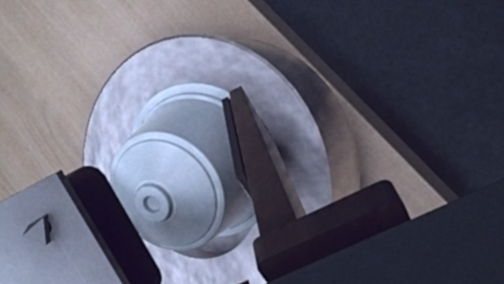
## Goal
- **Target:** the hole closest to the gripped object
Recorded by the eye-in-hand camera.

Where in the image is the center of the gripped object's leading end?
[203, 161]
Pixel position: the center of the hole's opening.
[191, 184]
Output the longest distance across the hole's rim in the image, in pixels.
153 px
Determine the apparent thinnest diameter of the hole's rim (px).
125 px
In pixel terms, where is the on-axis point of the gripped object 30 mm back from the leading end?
[161, 196]
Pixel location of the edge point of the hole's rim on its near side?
[255, 165]
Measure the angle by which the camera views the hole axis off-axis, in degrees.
35 deg
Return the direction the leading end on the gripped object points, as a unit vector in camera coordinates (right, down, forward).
[0.36, -0.36, 0.86]
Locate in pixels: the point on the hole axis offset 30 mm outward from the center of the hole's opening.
[143, 201]
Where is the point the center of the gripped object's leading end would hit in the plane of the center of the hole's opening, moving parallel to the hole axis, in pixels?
[232, 153]
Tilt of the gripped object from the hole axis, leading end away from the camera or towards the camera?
away
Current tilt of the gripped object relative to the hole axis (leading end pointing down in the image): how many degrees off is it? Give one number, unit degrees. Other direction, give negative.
-12
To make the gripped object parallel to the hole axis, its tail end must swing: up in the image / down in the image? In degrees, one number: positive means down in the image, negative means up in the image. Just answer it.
-12
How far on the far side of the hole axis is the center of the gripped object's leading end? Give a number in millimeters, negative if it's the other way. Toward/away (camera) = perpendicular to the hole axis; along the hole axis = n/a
-22.3
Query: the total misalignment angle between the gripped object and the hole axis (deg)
13 deg
